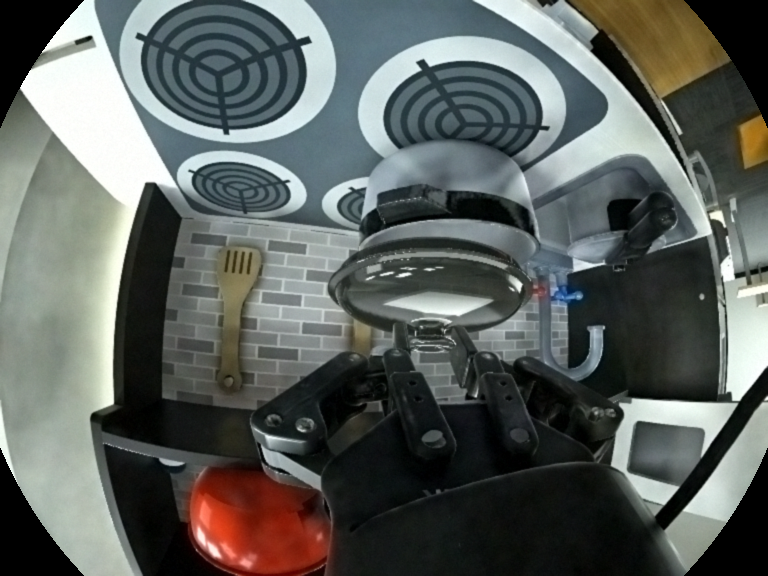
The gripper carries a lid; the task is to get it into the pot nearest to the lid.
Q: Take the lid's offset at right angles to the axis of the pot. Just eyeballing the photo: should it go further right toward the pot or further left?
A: It should go further right.

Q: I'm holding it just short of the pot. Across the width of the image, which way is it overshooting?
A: To the left.

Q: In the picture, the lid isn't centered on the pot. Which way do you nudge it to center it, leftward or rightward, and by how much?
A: Rightward, 12.4 mm

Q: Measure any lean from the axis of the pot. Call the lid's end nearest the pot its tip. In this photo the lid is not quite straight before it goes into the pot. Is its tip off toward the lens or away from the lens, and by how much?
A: Away from the lens, 12°

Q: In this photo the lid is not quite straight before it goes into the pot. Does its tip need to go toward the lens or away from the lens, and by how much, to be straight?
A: Toward the lens, 12°

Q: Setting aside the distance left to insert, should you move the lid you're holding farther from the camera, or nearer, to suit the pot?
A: Farther

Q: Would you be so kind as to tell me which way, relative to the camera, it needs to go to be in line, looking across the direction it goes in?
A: Away from the camera

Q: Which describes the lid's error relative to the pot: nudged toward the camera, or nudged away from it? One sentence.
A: It's nudged toward the camera.
